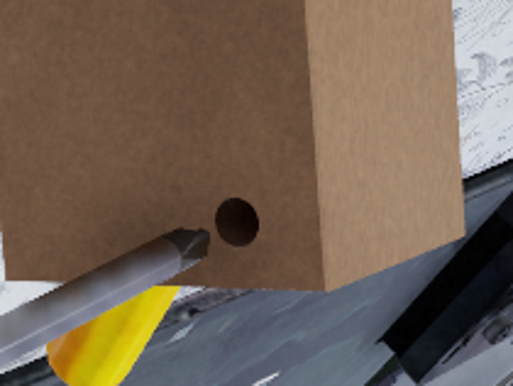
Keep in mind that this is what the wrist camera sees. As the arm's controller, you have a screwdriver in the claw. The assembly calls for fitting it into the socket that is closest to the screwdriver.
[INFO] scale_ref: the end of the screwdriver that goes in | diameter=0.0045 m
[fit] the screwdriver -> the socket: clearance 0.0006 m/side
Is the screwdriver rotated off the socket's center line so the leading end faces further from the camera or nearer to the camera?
Further

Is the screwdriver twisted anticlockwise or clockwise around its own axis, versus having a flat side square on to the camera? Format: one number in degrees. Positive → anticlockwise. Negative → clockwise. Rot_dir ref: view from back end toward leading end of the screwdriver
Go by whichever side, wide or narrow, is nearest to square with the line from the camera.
-24

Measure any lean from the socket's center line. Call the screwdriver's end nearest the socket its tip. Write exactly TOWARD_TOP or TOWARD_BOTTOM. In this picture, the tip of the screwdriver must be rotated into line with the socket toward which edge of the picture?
TOWARD_BOTTOM

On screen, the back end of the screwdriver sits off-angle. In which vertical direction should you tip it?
Up

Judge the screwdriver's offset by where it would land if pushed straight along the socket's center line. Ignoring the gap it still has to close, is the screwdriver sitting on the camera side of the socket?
No

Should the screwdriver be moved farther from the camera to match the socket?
No

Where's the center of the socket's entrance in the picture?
(236, 222)

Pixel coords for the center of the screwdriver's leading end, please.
(206, 235)

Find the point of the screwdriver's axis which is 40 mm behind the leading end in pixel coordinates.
(7, 337)

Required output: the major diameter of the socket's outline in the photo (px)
50 px

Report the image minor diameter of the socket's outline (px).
43 px

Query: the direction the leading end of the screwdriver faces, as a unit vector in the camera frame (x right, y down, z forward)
[0.61, -0.29, 0.74]

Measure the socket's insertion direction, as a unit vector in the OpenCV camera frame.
[0.66, -0.22, 0.72]

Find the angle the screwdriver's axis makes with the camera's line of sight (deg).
32°

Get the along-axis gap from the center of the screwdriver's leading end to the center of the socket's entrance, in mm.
3.8 mm

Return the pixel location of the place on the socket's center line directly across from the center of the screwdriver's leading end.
(218, 228)

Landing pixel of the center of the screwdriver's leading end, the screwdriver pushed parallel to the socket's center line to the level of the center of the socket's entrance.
(224, 229)
